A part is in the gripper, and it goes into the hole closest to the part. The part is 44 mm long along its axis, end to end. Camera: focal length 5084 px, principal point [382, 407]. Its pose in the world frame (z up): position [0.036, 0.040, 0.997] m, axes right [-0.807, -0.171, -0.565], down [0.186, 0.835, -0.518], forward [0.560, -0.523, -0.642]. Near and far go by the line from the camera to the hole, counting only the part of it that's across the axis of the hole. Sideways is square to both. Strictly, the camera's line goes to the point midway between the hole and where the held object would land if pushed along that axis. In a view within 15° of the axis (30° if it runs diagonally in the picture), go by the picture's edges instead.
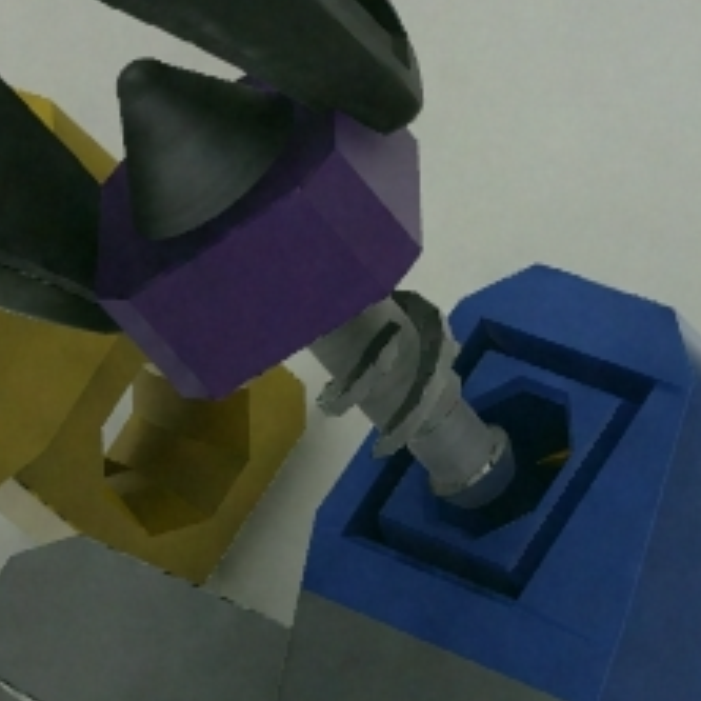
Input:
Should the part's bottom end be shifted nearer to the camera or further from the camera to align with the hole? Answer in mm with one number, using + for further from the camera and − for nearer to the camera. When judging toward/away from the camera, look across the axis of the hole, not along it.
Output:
3
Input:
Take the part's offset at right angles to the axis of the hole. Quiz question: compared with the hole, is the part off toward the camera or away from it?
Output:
Toward it
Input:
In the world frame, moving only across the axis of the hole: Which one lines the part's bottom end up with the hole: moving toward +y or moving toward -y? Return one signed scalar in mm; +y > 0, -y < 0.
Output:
-3
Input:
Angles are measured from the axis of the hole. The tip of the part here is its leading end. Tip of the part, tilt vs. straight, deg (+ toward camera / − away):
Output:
13°
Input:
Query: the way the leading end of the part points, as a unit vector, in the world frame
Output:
[-0.09, 0.22, -0.97]
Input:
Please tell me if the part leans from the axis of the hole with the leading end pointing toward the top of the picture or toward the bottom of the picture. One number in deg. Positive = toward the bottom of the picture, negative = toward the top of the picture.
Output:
6
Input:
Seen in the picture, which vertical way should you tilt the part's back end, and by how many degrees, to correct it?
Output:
Down, 6°
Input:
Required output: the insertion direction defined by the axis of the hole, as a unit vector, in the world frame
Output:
[0.00, 0.00, -1.00]
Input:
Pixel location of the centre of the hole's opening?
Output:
[496, 458]
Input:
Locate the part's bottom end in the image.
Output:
[488, 484]
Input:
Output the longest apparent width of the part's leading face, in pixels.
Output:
84
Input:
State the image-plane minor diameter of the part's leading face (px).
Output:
40
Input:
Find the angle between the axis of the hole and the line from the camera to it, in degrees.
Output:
49
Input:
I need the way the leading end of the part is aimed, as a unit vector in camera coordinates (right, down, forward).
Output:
[0.58, 0.67, 0.46]
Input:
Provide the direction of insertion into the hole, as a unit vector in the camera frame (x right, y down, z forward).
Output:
[0.57, 0.52, 0.64]
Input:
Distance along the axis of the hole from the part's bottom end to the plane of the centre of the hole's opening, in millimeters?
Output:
1 mm
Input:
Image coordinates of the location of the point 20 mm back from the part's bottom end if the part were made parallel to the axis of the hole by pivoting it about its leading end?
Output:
[334, 343]
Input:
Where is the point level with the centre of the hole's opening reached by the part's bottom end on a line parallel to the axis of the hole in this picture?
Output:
[499, 494]
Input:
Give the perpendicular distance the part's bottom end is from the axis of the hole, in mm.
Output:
4
